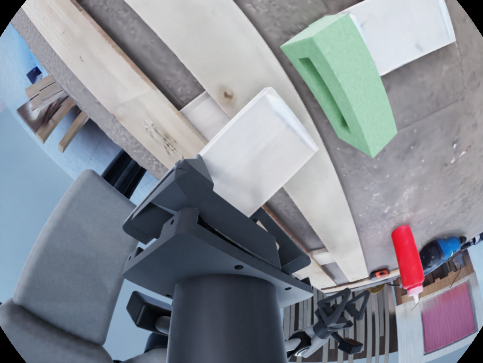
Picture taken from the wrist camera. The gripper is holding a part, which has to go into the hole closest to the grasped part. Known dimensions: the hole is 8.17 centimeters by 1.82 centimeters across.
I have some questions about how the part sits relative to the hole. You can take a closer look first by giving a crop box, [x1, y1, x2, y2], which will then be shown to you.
[170, 20, 390, 240]
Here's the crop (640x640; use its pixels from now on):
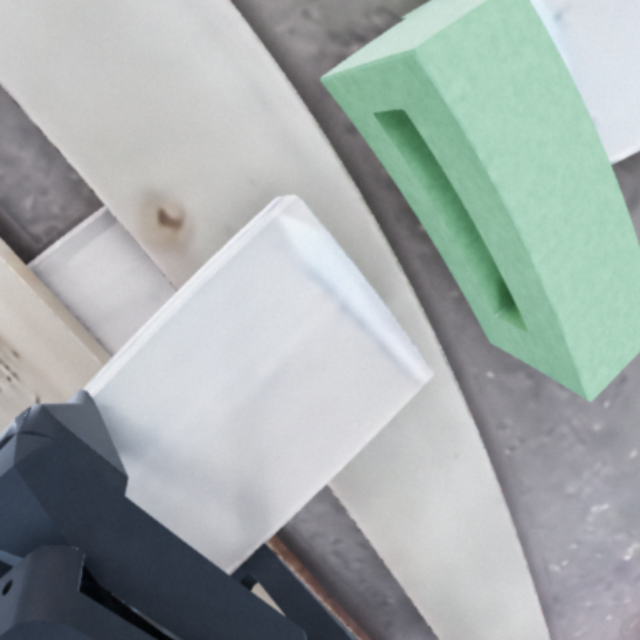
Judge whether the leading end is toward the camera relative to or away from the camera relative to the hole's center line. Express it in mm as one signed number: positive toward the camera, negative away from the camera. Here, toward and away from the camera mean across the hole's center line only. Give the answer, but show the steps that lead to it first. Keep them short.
Leading end at (365, 286), hole at (460, 225)
Gap along the axis ≈ 32.0 mm
Pushed straight in, it lands at (435, 227)
Its miss has a component of 19.9 px away from the camera
Scale that way ≈ 1.15 px/mm
Offset = 19.9 / 1.15 = 17.3 mm
=> -17.3
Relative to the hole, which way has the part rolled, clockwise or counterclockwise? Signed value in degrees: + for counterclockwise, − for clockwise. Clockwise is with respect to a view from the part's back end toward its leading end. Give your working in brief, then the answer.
Across its leading end, its midline runs from (291, 192) to (424, 369)
Matched to the hole, that would run from (292, 192) to (422, 368)
So it's rolled about 2° counterclockwise
=> 2
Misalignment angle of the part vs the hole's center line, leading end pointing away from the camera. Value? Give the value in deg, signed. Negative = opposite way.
6
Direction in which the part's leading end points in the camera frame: [0.70, -0.71, -0.11]
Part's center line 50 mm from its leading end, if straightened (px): (249, 388)
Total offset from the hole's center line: 17.9 mm
